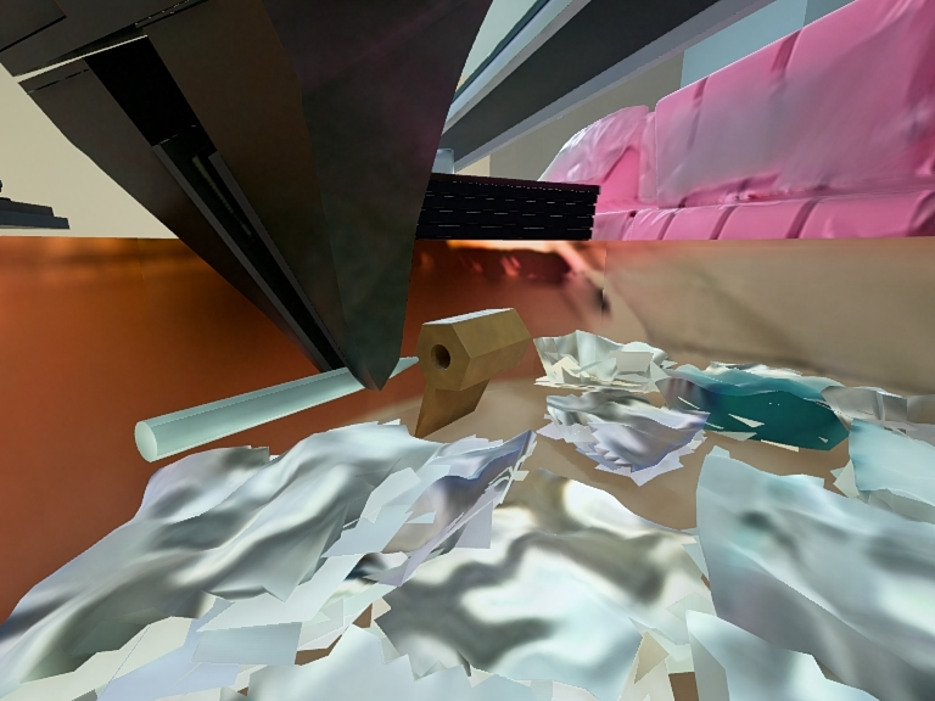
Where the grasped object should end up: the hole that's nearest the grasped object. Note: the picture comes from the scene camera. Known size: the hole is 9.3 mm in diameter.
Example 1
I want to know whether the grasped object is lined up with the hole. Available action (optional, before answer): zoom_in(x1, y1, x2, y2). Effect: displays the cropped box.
zoom_in(380, 290, 510, 420)
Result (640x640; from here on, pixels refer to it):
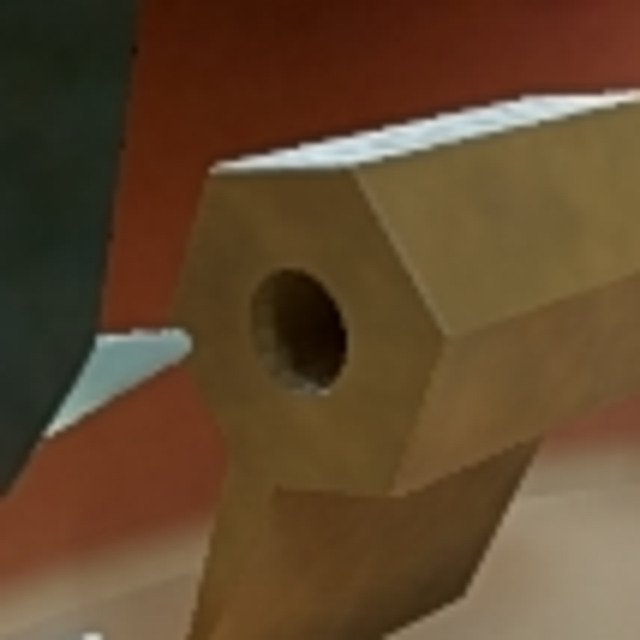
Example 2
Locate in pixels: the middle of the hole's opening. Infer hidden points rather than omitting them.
(296, 332)
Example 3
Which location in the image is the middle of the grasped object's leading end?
(182, 343)
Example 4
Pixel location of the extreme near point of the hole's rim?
(343, 318)
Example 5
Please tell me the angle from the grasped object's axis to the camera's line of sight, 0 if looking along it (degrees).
37
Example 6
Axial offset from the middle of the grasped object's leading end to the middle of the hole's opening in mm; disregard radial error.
11 mm
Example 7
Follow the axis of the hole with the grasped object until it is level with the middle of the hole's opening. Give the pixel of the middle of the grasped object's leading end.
(294, 308)
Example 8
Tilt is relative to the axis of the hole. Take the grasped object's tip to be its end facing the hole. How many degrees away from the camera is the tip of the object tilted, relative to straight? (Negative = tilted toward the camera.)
10°
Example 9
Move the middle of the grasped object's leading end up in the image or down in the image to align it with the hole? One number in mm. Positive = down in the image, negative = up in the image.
2
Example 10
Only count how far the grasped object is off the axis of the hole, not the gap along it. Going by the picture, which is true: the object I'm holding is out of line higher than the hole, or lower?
higher
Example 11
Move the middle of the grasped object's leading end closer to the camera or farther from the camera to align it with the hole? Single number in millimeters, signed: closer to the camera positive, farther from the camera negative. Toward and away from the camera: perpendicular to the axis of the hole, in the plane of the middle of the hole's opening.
-1
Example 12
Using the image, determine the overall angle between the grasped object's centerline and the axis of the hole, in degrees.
10
